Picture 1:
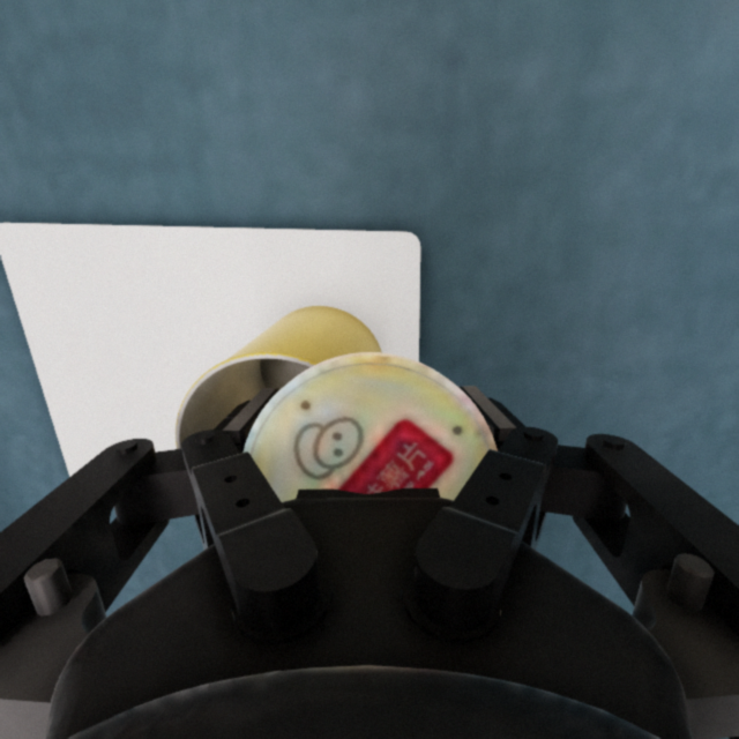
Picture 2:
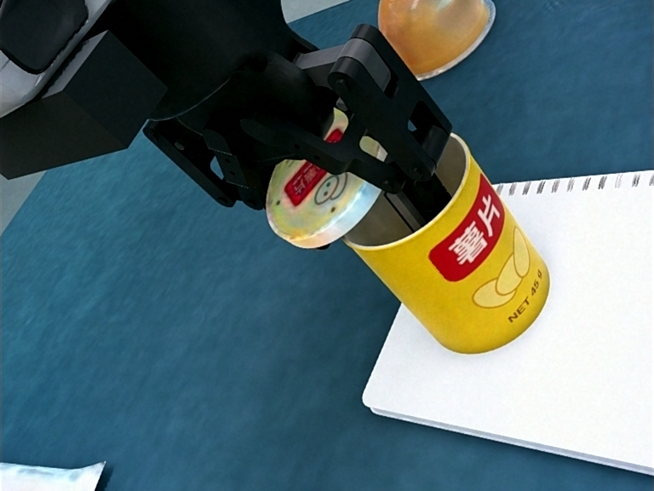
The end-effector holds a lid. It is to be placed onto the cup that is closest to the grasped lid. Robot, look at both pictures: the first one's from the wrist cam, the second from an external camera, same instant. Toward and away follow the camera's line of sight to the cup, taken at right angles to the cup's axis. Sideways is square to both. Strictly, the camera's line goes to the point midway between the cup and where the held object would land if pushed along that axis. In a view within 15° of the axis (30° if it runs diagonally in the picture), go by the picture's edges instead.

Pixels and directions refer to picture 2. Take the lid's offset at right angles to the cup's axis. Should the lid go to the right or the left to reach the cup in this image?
The right
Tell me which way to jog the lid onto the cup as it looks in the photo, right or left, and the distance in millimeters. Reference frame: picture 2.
Right, 19.5 millimeters
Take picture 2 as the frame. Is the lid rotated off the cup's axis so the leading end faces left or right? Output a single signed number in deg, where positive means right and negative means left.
12
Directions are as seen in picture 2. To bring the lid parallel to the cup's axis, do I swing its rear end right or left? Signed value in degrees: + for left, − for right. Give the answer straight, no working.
-12
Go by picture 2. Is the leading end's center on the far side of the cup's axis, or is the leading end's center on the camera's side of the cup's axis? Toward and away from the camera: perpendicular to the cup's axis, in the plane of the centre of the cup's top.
Far side
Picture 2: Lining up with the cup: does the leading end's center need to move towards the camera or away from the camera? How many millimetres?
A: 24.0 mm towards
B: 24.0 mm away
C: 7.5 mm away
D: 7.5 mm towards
A
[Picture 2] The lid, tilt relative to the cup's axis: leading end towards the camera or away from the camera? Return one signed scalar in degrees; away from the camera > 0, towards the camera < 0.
4
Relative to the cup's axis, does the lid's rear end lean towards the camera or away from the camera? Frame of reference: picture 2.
Towards
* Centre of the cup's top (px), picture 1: [276, 452]
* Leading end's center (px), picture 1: [370, 472]
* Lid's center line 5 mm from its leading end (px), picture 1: [370, 479]
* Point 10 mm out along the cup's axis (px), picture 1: [267, 470]
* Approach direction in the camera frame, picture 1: [0.06, -0.33, 0.94]
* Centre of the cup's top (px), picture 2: [399, 187]
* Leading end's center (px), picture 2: [333, 177]
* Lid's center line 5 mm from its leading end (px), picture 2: [326, 172]
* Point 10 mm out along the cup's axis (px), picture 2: [387, 172]
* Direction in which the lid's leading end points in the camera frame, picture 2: [0.68, 0.42, 0.60]
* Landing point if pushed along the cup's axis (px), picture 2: [346, 192]
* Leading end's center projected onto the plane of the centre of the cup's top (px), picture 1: [372, 453]
